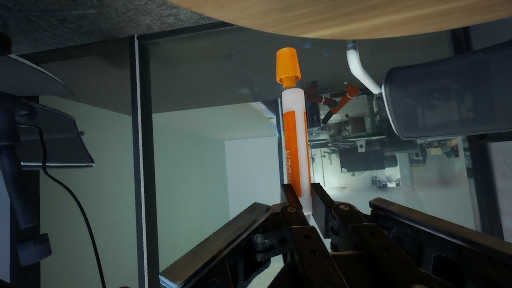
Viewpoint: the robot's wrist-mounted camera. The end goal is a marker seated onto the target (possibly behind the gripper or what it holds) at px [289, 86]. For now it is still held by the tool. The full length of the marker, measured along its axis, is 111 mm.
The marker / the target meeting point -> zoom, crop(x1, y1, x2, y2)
crop(240, 60, 340, 160)
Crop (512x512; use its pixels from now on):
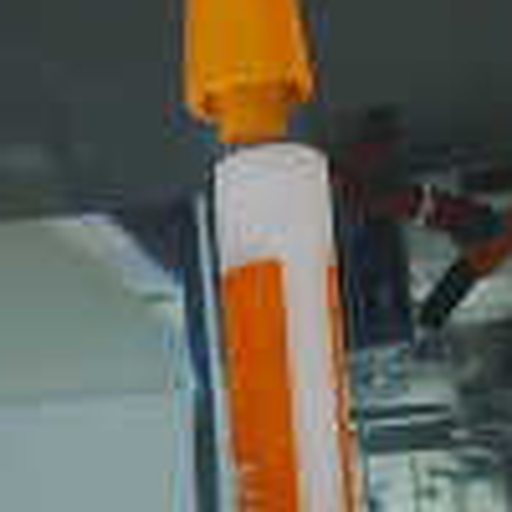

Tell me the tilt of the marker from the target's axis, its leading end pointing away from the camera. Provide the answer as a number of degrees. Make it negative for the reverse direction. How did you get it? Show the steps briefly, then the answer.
If it were straight, the marker would be seen about 74° from end-on
It's seen about 69° from end-on
Its rear end leans 74 - 69 = 5° towards the camera, so its leading end points away from the camera
Answer: 5

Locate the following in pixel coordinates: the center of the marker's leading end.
[269, 166]

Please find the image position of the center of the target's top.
[252, 136]

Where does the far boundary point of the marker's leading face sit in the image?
[270, 185]

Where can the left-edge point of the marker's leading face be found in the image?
[214, 172]

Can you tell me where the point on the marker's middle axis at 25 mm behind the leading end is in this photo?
[281, 323]

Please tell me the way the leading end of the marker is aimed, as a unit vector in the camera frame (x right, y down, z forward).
[-0.05, -0.99, 0.16]

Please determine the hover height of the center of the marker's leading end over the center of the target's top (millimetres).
5.0

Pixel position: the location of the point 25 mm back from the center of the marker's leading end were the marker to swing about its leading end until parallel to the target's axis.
[284, 325]

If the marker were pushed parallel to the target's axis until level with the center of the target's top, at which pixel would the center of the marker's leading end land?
[266, 134]
